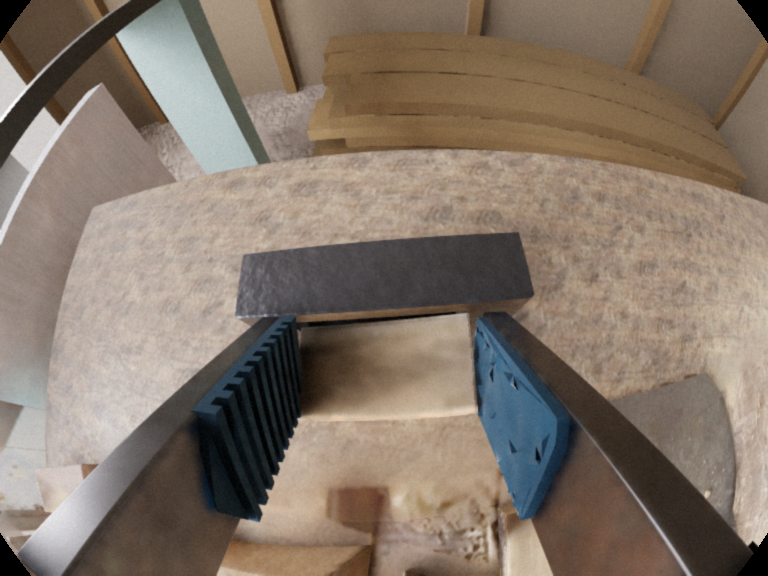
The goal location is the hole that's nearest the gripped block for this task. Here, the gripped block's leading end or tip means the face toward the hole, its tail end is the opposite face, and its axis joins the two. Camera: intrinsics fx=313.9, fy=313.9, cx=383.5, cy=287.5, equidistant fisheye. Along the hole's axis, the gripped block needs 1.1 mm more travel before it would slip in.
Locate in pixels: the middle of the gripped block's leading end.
(386, 327)

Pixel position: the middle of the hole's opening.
(379, 326)

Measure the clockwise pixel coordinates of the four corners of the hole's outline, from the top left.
(289, 322), (468, 310), (458, 327), (308, 337)

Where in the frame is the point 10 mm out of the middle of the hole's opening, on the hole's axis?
(381, 362)

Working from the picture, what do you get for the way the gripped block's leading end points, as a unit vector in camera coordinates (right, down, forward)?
[-0.04, -0.92, 0.39]

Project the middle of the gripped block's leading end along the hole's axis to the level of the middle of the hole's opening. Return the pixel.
(386, 323)

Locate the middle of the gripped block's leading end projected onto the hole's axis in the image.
(380, 330)

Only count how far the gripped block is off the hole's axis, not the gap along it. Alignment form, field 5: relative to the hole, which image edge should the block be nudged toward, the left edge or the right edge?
Left edge

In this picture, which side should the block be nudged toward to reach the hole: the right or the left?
It should be nudged toward the left.

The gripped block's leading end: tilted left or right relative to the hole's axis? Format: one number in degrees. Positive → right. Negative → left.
1

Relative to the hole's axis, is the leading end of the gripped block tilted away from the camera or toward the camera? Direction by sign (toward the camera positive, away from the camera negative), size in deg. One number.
-1

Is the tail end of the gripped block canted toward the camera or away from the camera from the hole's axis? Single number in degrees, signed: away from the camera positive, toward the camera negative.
-1

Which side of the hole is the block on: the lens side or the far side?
the lens side

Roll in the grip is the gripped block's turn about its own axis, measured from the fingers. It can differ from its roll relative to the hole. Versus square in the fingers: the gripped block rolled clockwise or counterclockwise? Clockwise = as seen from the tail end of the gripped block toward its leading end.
Counterclockwise

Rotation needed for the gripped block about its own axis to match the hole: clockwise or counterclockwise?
Clockwise

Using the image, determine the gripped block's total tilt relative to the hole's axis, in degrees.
1°
